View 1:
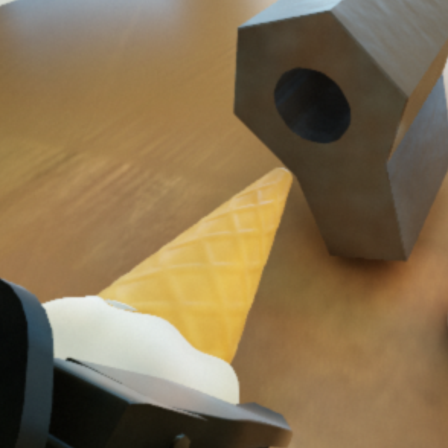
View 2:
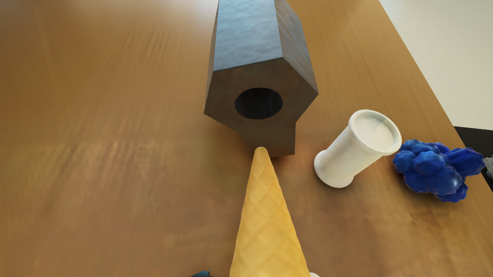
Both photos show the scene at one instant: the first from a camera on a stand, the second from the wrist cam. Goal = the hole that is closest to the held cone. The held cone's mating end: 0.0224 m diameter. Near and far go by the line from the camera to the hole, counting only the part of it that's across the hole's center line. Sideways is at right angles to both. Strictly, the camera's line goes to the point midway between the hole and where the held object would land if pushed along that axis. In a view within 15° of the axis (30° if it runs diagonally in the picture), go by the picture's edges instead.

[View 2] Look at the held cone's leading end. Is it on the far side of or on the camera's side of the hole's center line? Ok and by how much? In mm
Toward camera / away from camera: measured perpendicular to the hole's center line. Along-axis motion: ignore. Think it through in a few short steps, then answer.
View 2: leading end at (260, 147), hole at (258, 104)
View 1: leading end at (285, 172), hole at (311, 107)
Let g be the gap along the axis, d the offset away from view 2's camera, and s the offset to the right in view 2
s ≈ -0.2 mm
In view 2 it looks 19.9 mm out along the axis: 0.76 g + 0.65 d = 19.9
In view 1 it looks 6.4 mm across the axis (right is positive): 0.73 d + 0.68 s = 6.4
Solving: g = 18.5 mm, d = 9.0 mm
So: far side, 9.0 mm
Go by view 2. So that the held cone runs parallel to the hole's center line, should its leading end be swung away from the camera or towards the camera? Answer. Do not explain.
away
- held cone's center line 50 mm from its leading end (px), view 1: (163, 336)
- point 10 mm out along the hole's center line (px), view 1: (294, 125)
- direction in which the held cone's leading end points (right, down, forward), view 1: [0.37, -0.62, 0.69]
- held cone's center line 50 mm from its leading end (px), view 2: (268, 270)
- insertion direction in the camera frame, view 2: [-0.02, -0.84, 0.53]
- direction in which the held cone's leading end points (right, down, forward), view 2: [-0.03, -0.88, 0.48]
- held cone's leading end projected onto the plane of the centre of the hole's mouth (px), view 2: (258, 116)
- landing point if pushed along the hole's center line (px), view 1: (316, 135)
